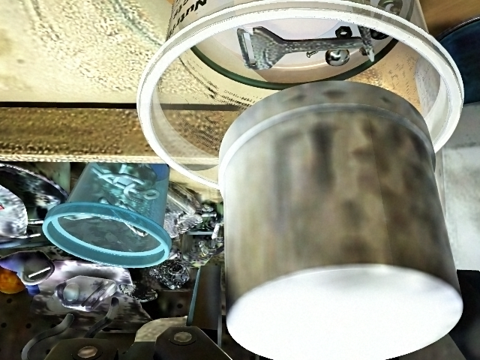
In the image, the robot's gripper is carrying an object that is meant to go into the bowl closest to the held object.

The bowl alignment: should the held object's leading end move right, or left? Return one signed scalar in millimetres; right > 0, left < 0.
-10
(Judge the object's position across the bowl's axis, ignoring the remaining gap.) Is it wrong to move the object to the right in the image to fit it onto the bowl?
Yes
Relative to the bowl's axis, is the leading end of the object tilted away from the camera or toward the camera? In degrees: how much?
away, 9 degrees
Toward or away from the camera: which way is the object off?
Toward the camera
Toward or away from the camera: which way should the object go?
Away from the camera
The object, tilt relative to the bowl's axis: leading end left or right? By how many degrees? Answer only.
left, 3 degrees
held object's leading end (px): [322, 159]
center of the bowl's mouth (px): [294, 127]
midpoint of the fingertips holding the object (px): [332, 288]
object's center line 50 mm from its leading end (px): [339, 294]
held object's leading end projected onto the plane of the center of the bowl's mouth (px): [320, 117]
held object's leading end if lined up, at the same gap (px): [294, 168]
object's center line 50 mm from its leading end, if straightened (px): [329, 304]
